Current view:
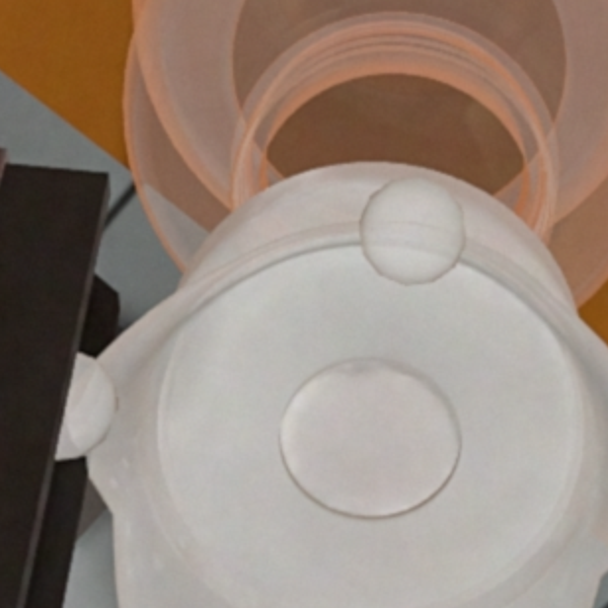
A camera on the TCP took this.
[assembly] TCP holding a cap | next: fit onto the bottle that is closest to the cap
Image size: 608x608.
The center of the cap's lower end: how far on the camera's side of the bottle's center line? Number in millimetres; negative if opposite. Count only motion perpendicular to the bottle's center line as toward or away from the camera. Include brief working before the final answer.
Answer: Leading end at (373, 359), bottle at (390, 208)
Gap along the axis ≈ 31.7 mm
Pushed straight on, it lands at (381, 230)
Its miss has a component of 22.3 px farther from the camera
Scale that way ≈ 8.18 px/mm
Offset = 22.3 / 8.18 = 2.7 mm
Answer: -2.7
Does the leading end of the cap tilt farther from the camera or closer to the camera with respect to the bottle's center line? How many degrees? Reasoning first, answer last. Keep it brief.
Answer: If it were straight, the cap would be seen about 27° from end-on
It's seen about 26° from end-on
Its back end leans 27 - 26 = 1° closer to the camera, so its leading end points farther from the camera
Answer: 1° farther
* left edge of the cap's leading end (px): (165, 349)
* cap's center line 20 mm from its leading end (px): (369, 474)
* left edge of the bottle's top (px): (229, 199)
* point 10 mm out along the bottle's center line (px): (389, 242)
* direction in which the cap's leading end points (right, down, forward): [0.01, -0.23, 0.97]
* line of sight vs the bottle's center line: 21°
